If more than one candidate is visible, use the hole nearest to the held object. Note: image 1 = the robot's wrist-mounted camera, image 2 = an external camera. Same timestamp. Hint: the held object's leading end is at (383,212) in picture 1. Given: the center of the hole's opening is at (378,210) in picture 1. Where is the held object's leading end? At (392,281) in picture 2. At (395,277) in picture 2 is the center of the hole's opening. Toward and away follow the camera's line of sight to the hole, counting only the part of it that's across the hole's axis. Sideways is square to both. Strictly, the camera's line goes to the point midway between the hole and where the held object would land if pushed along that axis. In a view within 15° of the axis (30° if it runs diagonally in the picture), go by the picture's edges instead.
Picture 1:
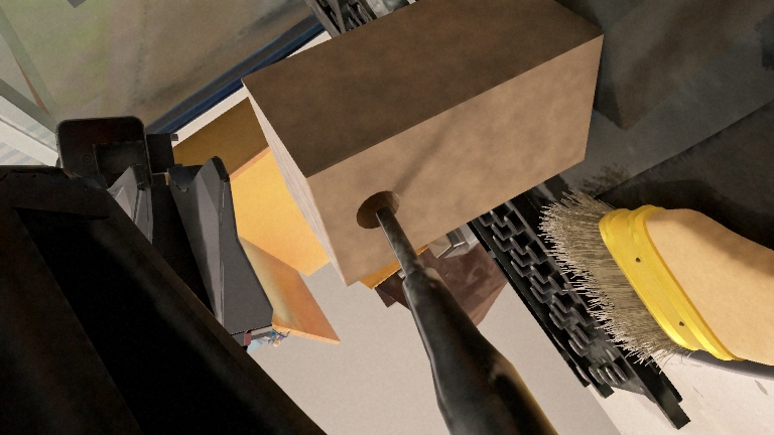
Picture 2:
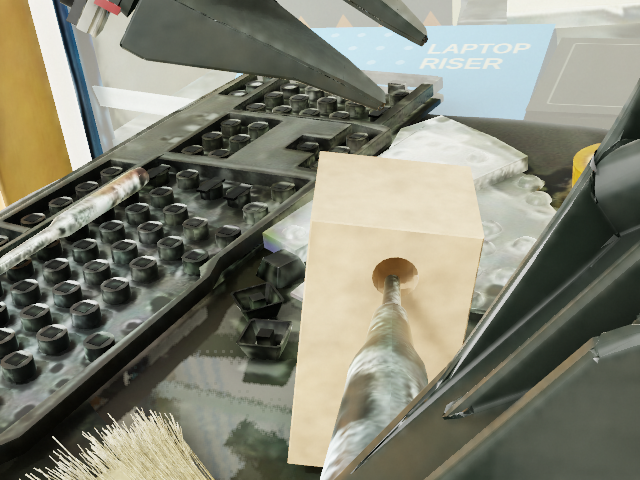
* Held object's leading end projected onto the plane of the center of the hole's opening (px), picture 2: (392,280)
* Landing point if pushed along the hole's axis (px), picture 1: (381,210)
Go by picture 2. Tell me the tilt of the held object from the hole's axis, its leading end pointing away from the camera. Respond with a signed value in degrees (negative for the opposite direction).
7
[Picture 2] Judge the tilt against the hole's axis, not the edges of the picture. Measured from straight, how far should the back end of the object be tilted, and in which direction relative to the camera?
7°, away from the camera
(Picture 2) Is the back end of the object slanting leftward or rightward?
It slants leftward.
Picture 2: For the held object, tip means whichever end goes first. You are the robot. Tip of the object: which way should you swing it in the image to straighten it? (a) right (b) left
b
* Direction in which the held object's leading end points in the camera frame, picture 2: [0.09, -0.37, 0.92]
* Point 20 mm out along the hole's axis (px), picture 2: (396,317)
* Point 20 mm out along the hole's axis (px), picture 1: (416,262)
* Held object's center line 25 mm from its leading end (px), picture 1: (422,286)
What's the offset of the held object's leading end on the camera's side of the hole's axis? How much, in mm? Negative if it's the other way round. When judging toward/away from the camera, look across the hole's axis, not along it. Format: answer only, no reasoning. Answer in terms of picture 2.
-0.8
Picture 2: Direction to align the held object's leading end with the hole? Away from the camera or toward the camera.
Toward
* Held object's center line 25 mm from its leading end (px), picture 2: (390,322)
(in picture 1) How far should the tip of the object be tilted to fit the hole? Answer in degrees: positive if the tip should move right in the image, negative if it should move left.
-7°
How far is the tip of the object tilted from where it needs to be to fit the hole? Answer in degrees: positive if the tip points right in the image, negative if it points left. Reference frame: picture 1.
+7°
